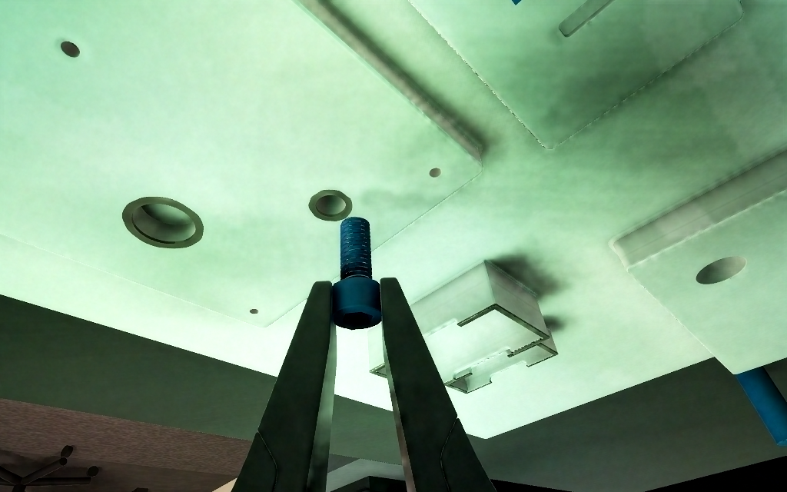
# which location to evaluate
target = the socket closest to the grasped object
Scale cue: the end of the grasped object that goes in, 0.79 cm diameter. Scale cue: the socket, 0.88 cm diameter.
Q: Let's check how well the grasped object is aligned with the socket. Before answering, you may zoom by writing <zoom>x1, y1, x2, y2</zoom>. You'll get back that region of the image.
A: <zoom>250, 130, 490, 370</zoom>
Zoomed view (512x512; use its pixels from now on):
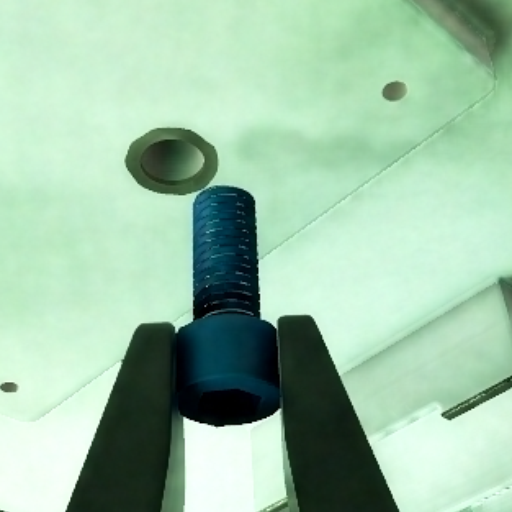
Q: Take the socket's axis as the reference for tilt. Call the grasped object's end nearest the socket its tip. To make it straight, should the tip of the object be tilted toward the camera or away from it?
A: The tip should be tilted 5° away from the camera.
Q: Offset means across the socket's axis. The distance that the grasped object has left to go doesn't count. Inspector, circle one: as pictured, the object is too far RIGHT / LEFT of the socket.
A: Right
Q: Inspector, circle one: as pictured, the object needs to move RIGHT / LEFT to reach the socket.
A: Left
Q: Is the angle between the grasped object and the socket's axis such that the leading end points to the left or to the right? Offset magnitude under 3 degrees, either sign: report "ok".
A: ok
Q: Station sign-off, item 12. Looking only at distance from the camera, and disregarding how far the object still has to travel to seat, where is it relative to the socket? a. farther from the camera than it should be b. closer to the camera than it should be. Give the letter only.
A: b
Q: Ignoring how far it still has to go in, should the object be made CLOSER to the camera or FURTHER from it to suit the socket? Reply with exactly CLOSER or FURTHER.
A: FURTHER
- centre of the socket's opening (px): (172, 162)
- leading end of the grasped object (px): (224, 202)
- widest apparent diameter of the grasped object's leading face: 63 px
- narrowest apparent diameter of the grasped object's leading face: 39 px
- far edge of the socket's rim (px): (173, 185)
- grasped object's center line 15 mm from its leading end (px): (226, 303)
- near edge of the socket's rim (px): (171, 139)
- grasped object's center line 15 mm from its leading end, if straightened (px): (228, 296)
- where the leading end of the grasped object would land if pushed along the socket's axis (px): (221, 133)
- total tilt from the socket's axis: 5 degrees
